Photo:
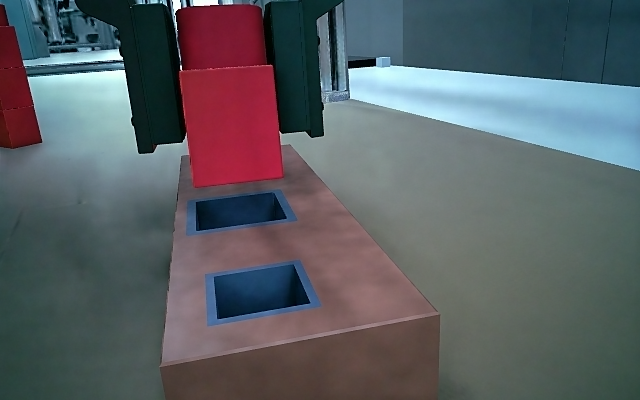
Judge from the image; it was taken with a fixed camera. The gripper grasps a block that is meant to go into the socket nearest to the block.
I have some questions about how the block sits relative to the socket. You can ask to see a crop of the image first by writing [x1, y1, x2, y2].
[130, 0, 430, 300]
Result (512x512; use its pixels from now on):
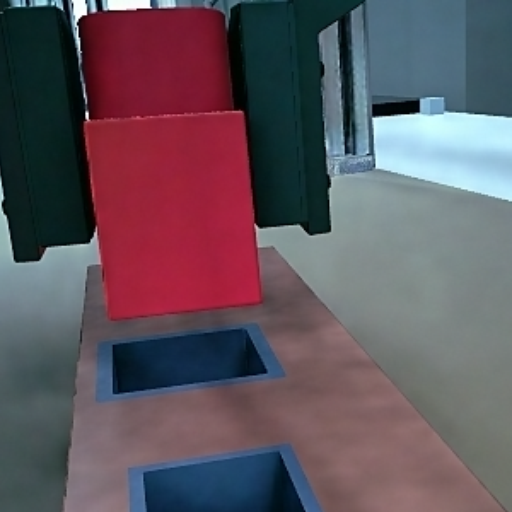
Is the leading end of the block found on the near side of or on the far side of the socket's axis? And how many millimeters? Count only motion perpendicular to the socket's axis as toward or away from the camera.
0.5 mm to the near side
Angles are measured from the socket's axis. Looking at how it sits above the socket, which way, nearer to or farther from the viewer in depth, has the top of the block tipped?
Away from the viewer
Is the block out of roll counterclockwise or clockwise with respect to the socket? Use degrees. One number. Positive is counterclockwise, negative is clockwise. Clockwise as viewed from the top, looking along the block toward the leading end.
0
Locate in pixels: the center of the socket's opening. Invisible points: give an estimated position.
(185, 358)
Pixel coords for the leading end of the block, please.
(182, 302)
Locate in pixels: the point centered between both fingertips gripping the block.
(175, 239)
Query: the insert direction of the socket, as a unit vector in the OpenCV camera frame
[0.05, 0.94, 0.33]
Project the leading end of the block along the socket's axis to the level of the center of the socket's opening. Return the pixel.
(188, 358)
